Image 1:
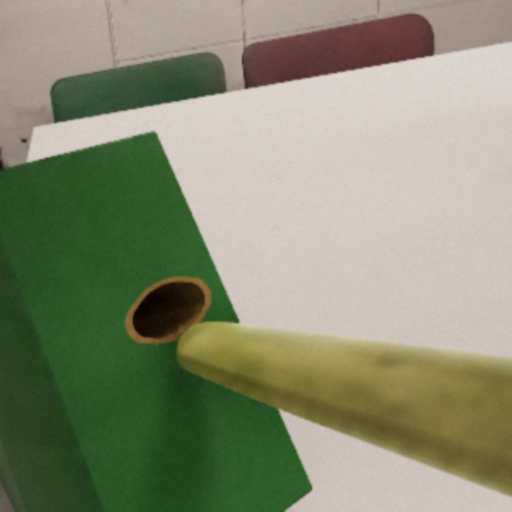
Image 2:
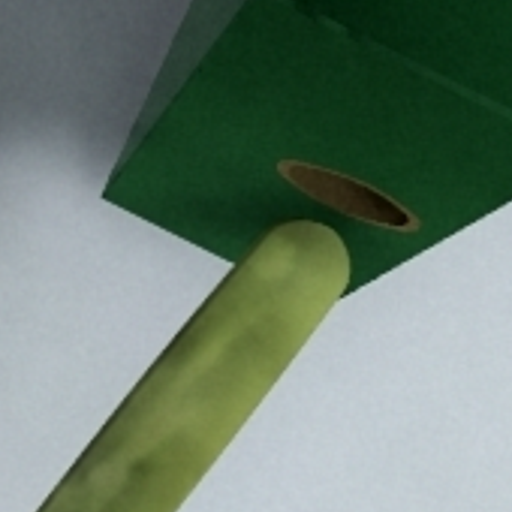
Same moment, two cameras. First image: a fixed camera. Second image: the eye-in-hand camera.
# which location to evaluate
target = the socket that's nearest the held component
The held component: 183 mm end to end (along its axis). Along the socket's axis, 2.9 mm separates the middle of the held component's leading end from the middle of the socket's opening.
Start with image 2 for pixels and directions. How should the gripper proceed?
Swing the held component's back end 14° right and 2° toward the camera, pivoting on its leading end. Shift the held component 6.8 mm toward the camera. Then slide it straight in.
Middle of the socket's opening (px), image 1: (170, 309)
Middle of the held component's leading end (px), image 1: (200, 343)
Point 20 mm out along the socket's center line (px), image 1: (252, 291)
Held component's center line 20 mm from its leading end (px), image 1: (274, 361)
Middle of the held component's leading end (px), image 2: (324, 234)
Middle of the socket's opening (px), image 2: (347, 196)
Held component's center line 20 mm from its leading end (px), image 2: (229, 355)
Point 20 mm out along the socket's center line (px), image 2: (286, 338)
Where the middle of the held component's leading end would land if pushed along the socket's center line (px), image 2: (333, 215)
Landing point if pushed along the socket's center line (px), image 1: (189, 344)
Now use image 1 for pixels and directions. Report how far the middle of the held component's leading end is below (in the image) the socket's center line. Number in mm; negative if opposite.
+6.4
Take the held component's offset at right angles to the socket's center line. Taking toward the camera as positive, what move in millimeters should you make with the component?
2.5 mm
